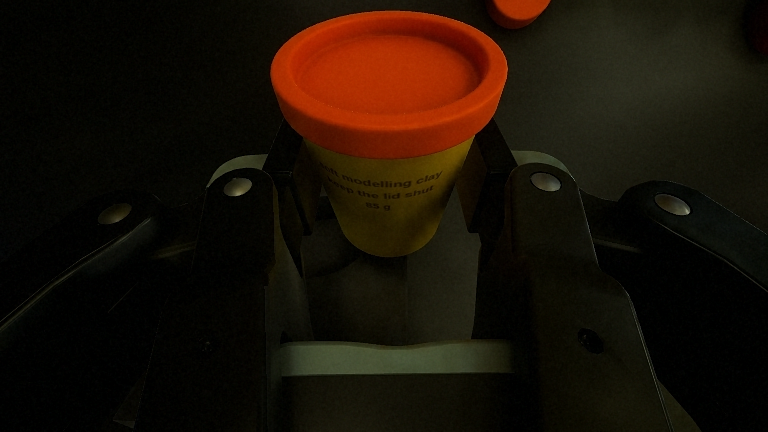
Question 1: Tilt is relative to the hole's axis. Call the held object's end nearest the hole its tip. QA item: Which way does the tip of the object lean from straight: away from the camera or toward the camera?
The tip leans 11° away from the camera.
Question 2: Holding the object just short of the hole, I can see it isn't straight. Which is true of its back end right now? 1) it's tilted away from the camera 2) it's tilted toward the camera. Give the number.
2
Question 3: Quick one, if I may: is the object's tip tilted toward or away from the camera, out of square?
Away
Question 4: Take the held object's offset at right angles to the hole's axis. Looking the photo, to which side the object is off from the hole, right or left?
Right
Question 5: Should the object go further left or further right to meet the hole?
left
